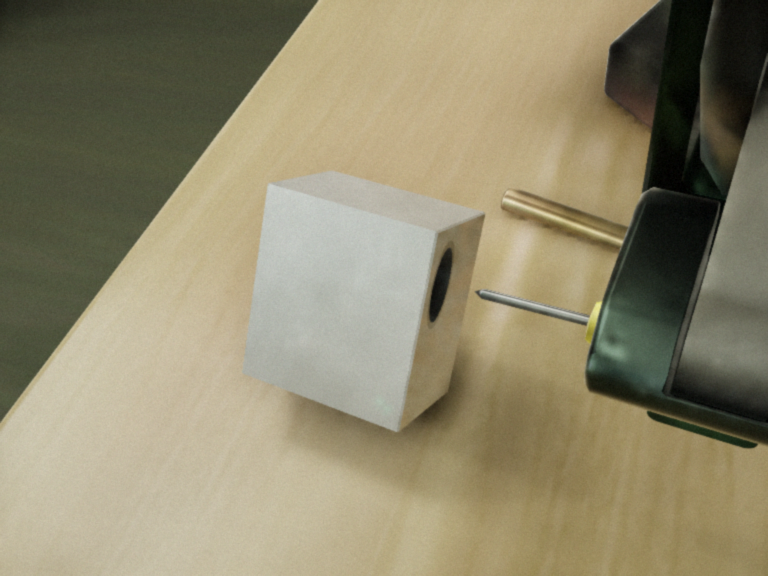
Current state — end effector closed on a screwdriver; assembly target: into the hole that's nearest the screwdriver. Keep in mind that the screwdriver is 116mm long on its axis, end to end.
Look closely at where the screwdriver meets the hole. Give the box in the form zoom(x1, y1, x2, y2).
zoom(420, 140, 670, 390)
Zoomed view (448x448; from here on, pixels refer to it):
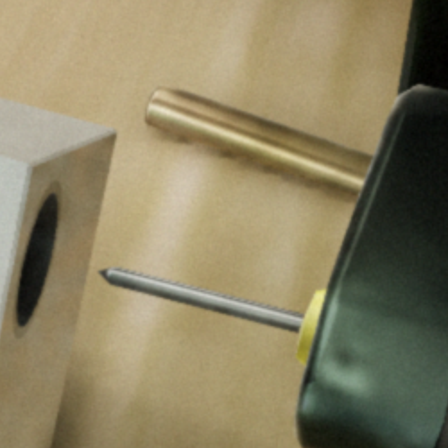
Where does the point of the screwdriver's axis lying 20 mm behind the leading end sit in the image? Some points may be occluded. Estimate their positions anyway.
(246, 309)
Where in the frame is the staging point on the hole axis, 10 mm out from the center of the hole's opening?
(107, 282)
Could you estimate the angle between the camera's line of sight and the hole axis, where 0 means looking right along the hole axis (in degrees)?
72°
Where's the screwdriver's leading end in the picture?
(96, 271)
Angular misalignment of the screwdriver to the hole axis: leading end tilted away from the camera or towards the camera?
Away
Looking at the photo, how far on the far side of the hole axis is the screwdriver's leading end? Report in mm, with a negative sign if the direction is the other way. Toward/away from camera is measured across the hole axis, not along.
-2
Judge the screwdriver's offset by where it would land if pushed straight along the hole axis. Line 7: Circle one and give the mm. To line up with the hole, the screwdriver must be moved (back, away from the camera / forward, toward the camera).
Back, away from the camera, 2 mm
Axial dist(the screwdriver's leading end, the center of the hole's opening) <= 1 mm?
No
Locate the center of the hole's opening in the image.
(37, 260)
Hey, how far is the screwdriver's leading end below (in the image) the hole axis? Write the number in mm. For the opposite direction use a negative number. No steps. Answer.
-1
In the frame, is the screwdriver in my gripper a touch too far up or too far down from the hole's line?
up
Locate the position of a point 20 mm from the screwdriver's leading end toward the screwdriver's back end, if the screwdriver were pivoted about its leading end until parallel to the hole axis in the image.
(245, 317)
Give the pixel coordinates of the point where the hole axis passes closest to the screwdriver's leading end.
(99, 279)
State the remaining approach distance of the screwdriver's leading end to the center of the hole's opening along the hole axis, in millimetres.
9 mm
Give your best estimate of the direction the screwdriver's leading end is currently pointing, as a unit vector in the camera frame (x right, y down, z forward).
[-0.88, -0.23, 0.40]
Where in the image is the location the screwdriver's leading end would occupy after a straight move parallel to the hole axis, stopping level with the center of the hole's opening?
(34, 252)
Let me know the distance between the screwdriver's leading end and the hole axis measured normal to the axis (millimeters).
2 mm
